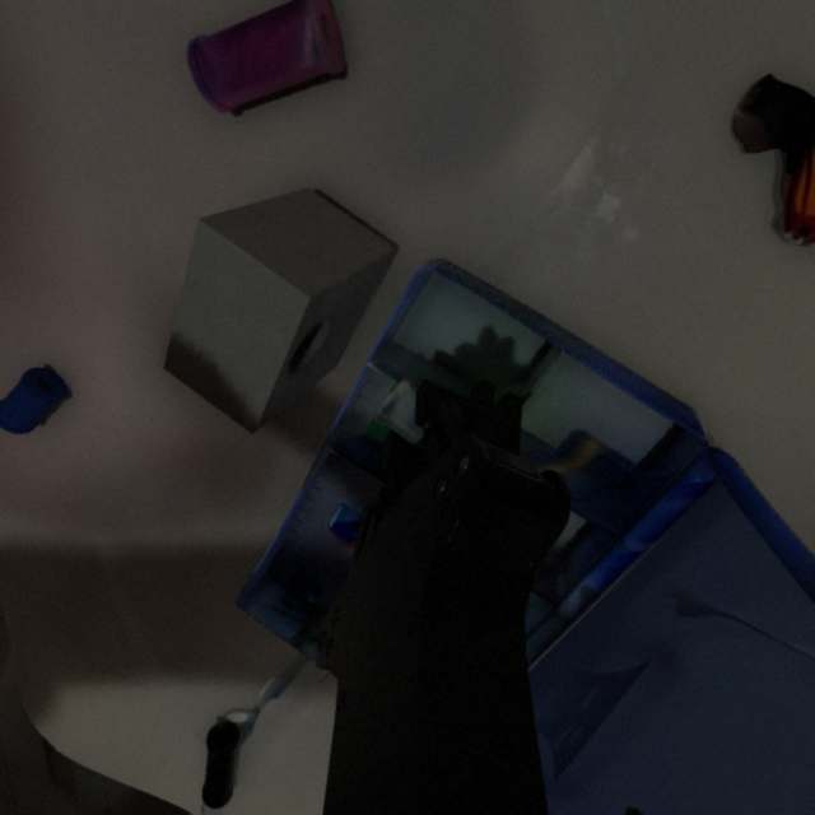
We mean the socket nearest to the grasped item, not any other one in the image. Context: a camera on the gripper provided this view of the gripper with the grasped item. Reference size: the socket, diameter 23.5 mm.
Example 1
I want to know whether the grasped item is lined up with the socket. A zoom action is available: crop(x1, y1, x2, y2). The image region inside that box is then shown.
crop(240, 250, 440, 450)
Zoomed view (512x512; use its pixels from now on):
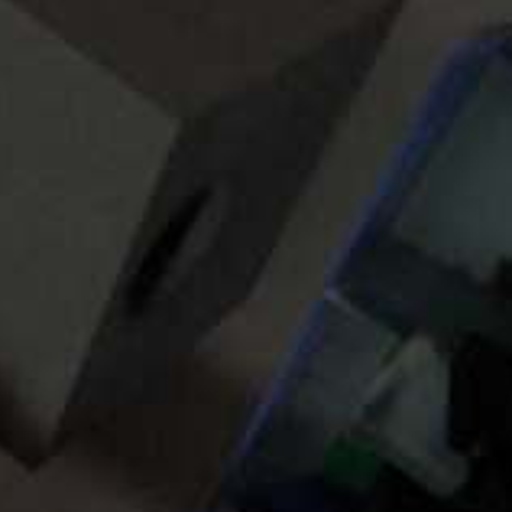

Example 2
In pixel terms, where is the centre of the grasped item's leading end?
(383, 381)

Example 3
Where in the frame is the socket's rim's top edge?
(229, 179)

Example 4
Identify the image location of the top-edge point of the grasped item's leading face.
(422, 325)

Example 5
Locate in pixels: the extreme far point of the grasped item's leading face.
(388, 384)

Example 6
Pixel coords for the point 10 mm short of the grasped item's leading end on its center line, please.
(442, 422)

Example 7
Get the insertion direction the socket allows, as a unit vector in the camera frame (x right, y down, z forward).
[-0.81, -0.58, 0.07]

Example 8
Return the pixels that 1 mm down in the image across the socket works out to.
7.2

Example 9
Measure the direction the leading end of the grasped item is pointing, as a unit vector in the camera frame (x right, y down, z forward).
[-0.82, -0.57, 0.06]

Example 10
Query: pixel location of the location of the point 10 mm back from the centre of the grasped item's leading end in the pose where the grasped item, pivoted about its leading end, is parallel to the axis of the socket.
(441, 423)

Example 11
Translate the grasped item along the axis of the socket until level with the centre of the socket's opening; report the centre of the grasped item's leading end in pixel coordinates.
(192, 242)

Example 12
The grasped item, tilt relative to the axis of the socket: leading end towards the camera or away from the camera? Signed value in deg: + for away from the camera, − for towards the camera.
-1

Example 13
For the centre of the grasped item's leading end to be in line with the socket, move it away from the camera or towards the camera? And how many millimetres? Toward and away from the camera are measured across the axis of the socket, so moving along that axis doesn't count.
towards, 3.4 mm

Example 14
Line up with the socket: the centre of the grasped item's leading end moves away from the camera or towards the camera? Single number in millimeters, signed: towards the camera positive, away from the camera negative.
3.4

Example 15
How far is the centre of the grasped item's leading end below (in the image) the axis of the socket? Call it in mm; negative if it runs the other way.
-1.7

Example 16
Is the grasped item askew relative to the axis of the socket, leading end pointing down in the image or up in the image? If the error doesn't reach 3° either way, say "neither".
neither

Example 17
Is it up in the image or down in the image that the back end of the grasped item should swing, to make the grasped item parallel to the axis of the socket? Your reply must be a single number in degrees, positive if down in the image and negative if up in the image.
1
